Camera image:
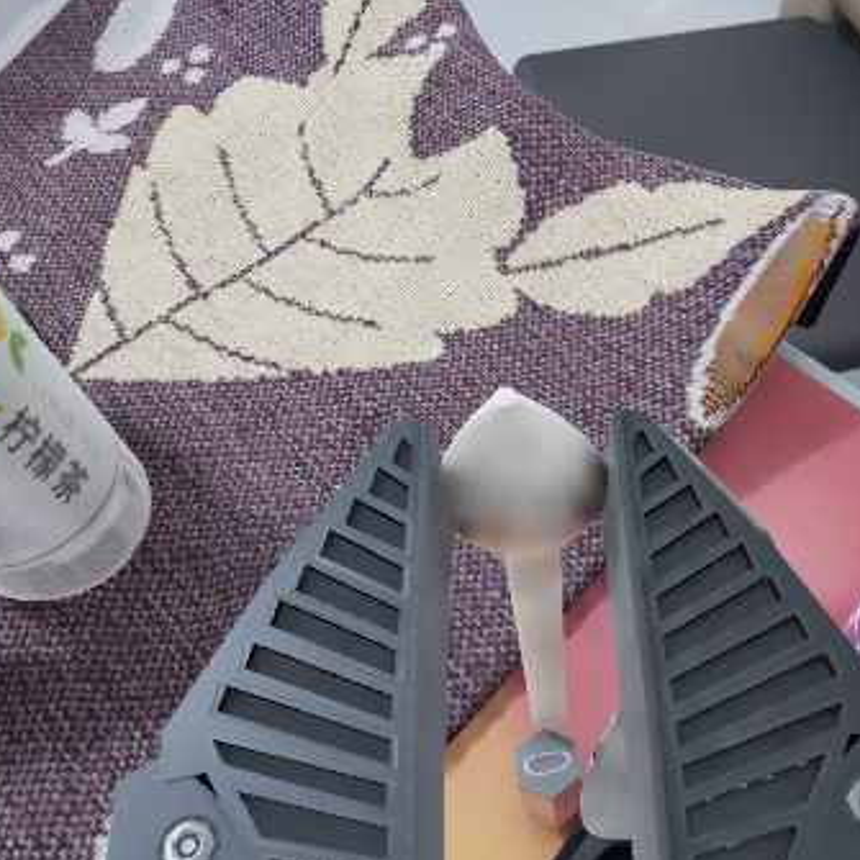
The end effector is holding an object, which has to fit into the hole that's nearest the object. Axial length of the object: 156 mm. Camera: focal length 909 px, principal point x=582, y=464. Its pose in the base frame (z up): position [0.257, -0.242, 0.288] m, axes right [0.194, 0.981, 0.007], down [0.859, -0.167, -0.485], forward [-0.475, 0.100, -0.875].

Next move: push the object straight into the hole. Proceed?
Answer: No. Shift the object 0.8 mm to the left and 9.4 mm toward the bottom of the picture. Then guide it straight in.

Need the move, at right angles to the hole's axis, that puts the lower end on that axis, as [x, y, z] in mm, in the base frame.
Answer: [9.1, -2.6, 0.0]

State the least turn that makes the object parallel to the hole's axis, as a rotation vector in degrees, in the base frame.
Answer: [0, 0, 0]

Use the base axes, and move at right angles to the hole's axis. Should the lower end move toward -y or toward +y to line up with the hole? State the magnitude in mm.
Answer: -y, 2.6 mm

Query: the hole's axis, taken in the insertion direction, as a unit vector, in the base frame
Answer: [0.00, 0.00, -1.00]

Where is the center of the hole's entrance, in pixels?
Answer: x=547, y=762

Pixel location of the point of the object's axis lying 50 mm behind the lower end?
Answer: x=544, y=667

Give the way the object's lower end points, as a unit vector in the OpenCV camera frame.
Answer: [0.00, 0.48, 0.88]

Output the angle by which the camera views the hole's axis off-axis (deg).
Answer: 11°

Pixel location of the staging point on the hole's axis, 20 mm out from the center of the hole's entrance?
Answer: x=545, y=746

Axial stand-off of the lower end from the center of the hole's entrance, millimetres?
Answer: Unclear when looking along the axis: about 0 to 13 mm. A side view would settle it.

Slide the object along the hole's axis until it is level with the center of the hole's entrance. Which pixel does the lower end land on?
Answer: x=551, y=725

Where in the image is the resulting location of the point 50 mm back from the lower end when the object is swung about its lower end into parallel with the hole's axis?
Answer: x=544, y=666
